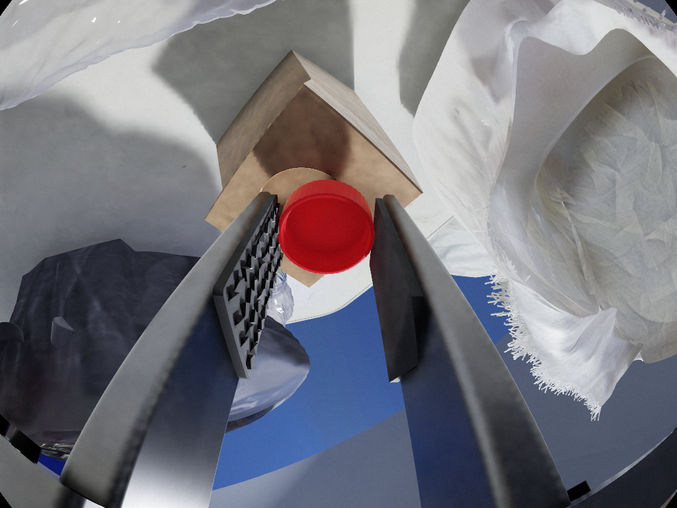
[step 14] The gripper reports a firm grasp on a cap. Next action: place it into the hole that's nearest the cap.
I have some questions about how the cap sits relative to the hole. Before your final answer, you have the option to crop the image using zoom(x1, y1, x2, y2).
zoom(180, 70, 470, 360)
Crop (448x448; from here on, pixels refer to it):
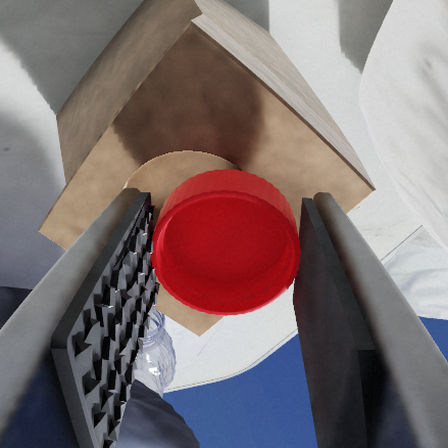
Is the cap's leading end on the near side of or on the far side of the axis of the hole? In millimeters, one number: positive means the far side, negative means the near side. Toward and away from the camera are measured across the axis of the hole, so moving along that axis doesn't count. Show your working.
Leading end at [227, 230], hole at [191, 221]
Gap along the axis ≈ 6.9 mm
Pushed straight in, it lands at [228, 215]
Its miss has a component of 12.3 px to the near side
Scale that way ≈ 3.67 px/mm
Offset = 12.3 / 3.67 = 3.4 mm
So: -3.4
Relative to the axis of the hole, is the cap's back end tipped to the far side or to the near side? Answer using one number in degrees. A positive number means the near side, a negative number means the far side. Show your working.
If it were straight, the cap would be seen about 32° from end-on
It's seen about 31° from end-on
Its back end leans 32 - 31 = 1° to the near side, so its leading end points to the far side
So: 1
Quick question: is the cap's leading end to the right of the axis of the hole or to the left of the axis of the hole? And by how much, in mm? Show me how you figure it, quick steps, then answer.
Leading end at [227, 230], hole at [191, 221]
Gap along the axis ≈ 6.9 mm
Pushed straight in, it lands at [228, 215]
Its miss has a component of 36.0 px right
Scale that way ≈ 4.24 px/mm
Offset = 36.0 / 4.24 = 8.5 mm
So: right, 8.5 mm
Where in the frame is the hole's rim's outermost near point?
[201, 151]
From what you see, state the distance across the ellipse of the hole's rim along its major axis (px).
149 px
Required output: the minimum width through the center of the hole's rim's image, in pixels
129 px
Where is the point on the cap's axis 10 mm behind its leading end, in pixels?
[225, 255]
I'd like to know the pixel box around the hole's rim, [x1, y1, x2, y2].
[118, 150, 266, 280]
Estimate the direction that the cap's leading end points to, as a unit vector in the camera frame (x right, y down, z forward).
[0.00, -0.61, 0.79]
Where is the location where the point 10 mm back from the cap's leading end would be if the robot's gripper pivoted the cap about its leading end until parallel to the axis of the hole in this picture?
[224, 256]
